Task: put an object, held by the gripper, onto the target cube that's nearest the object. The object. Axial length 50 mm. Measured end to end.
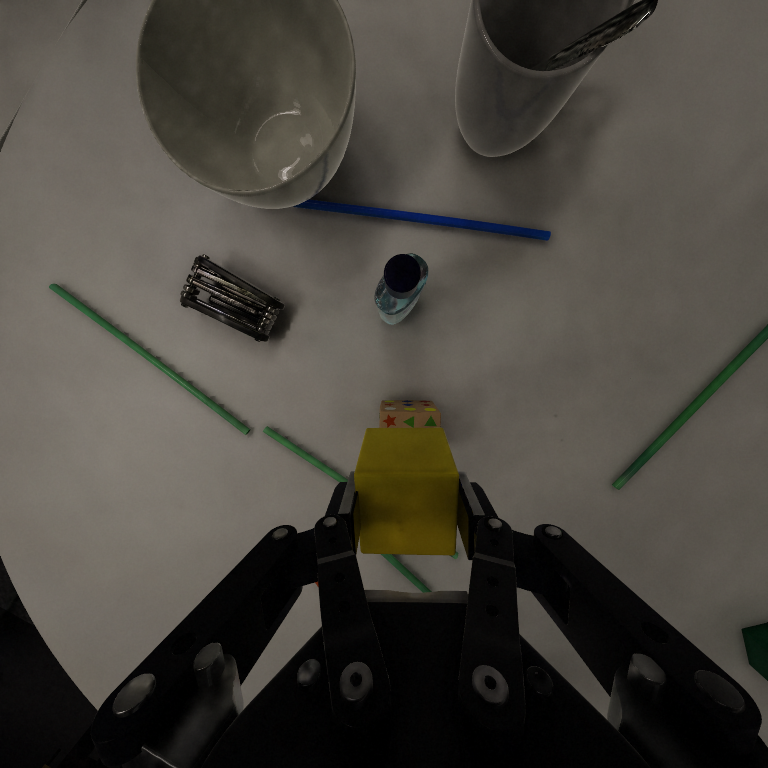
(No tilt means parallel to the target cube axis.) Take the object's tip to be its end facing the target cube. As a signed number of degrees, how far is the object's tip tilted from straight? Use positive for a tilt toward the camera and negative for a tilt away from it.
+10°
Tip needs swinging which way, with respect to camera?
Away from the camera.
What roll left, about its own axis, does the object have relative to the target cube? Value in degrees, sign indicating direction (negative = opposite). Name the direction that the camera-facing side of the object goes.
3
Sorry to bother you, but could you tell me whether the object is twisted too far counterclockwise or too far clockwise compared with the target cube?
Counterclockwise
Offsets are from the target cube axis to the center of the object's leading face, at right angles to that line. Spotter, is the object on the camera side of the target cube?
Yes
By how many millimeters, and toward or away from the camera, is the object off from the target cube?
9.1 mm toward the camera.
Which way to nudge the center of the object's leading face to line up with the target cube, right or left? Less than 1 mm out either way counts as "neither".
right
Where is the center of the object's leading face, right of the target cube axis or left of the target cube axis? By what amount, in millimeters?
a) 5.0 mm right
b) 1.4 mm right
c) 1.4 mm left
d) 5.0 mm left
d
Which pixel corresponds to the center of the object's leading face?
(404, 460)
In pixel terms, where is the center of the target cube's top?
(409, 441)
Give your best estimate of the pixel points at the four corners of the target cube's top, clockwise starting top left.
(379, 410), (441, 413), (438, 471), (378, 469)
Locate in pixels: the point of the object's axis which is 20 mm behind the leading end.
(405, 479)
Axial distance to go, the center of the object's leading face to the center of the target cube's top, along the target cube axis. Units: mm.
Unclear from this far: probably 50 to 77 mm. A closer look would help.
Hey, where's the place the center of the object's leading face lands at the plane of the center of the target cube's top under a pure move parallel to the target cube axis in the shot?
(402, 432)
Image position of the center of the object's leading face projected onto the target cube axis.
(414, 472)
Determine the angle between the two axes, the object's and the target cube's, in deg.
10
